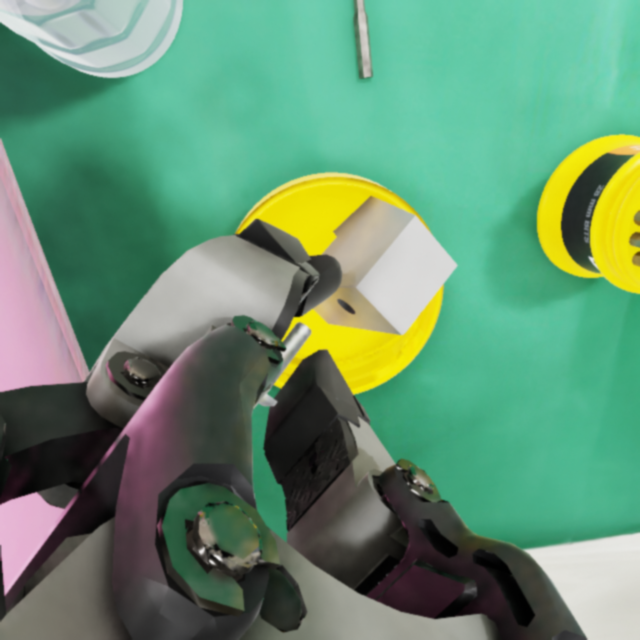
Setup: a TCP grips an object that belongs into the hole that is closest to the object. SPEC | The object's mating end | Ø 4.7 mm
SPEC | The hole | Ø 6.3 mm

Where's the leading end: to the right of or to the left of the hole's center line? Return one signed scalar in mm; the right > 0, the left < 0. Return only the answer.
-5.0
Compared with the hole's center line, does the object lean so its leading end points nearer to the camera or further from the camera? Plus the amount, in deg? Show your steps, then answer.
If it were straight, the object would be seen about 79° from end-on
It's seen about 81° from end-on
Its rear end leans 81 - 79 = 2° further from the camera, so its leading end points nearer to the camera
Answer: 2° nearer
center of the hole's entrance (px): [346, 306]
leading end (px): [305, 326]
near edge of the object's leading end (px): [306, 325]
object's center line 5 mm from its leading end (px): [294, 341]
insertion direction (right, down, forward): [0.63, -0.75, 0.21]
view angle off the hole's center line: 74°
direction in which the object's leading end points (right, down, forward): [0.58, -0.79, 0.19]
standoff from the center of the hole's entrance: 11.7 mm
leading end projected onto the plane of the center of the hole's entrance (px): [333, 293]
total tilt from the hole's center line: 3°
